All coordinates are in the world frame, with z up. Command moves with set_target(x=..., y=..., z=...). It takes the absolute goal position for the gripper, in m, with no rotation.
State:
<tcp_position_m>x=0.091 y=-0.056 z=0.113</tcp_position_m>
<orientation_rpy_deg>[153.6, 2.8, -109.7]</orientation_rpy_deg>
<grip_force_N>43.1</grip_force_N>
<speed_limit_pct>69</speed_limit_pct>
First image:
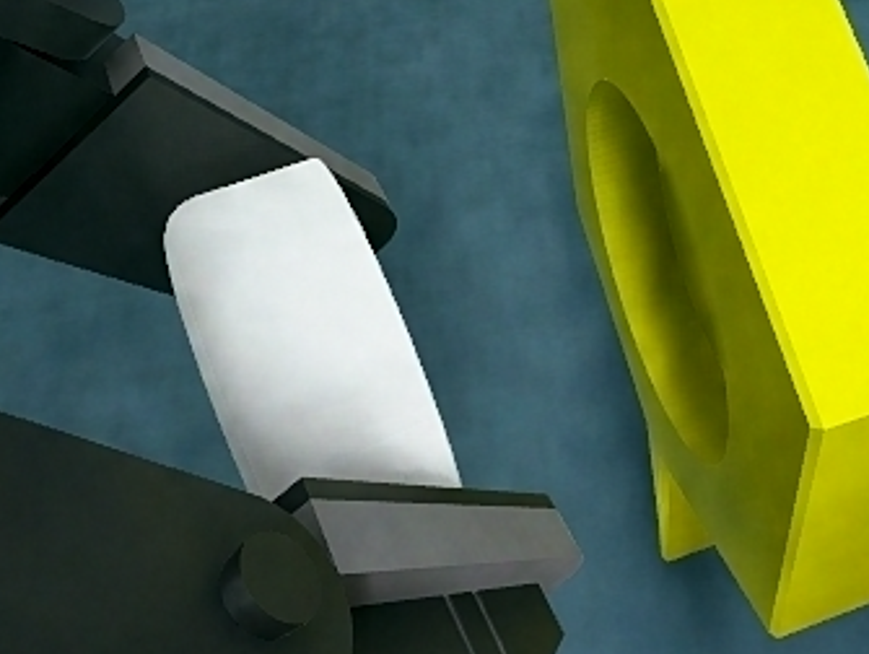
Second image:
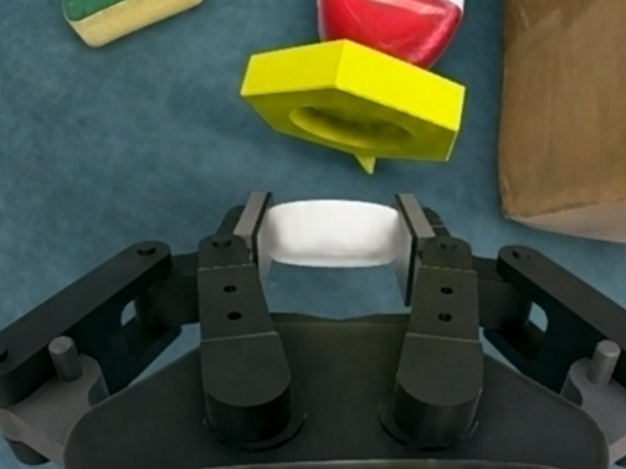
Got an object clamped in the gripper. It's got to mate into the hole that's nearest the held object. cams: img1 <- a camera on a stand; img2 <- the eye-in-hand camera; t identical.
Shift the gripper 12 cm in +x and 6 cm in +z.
set_target(x=0.211, y=-0.056, z=0.173)
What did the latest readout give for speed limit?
69%
